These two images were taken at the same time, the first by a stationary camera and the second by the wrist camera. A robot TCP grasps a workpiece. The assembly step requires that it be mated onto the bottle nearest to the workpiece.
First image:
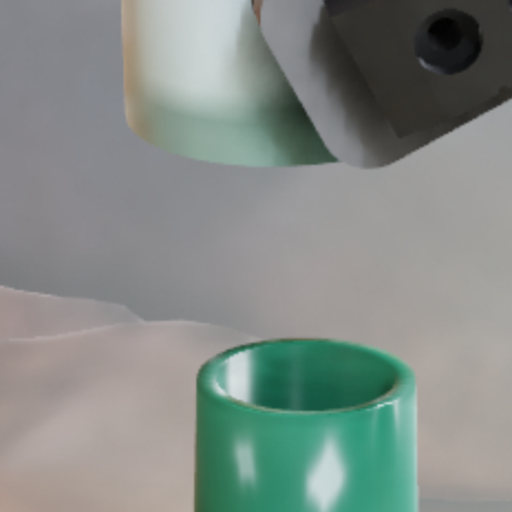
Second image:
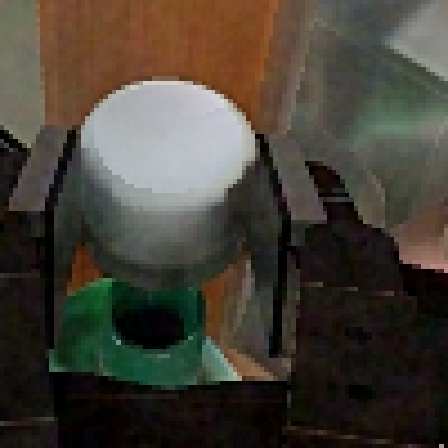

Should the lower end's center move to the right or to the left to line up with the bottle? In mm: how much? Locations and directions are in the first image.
right, 2.4 mm
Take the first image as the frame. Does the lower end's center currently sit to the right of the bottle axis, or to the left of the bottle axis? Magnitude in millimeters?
left, 2.4 mm
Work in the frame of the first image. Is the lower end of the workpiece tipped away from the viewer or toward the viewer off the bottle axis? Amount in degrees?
away, 1°
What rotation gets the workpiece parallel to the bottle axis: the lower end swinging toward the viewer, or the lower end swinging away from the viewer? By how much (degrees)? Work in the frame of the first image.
toward, 1°
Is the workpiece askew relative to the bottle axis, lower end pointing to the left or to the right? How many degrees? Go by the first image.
right, 1°
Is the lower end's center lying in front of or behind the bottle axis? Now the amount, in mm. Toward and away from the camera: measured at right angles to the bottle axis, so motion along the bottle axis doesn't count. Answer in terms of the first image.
0.0 mm
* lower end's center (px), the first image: (283, 110)
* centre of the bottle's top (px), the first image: (306, 377)
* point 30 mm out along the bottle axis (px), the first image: (307, 95)
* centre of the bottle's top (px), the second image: (154, 309)
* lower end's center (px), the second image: (163, 221)
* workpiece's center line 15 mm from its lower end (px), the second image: (166, 169)
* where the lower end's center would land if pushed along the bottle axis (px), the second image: (156, 299)
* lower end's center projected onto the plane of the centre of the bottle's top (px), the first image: (282, 377)
